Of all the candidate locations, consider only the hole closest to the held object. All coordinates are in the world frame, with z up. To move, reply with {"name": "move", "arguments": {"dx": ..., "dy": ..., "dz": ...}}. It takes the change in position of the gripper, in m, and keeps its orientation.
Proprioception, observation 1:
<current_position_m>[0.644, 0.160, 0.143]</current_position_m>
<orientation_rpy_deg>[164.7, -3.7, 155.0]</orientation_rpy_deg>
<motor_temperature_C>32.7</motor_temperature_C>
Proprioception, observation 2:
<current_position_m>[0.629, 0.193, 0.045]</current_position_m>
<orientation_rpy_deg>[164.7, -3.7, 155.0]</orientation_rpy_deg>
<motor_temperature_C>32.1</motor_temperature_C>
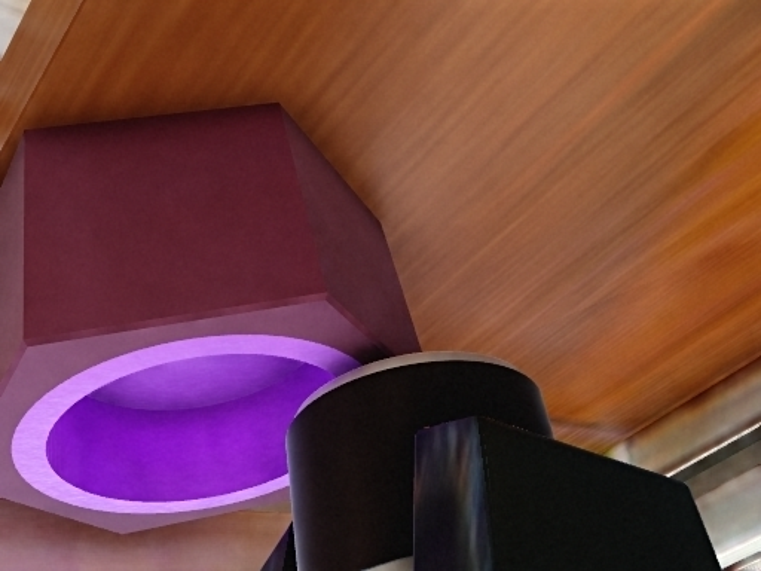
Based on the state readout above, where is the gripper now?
[0.629, 0.193, 0.045]
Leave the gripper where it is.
{"name": "move", "arguments": {"dx": 0.000, "dy": 0.000, "dz": 0.000}}
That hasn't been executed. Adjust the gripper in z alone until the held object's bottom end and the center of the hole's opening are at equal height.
{"name": "move", "arguments": {"dx": 0.000, "dy": 0.000, "dz": -0.004}}
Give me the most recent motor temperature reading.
32.1 C
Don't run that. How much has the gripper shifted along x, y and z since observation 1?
[-0.015, 0.033, -0.098]
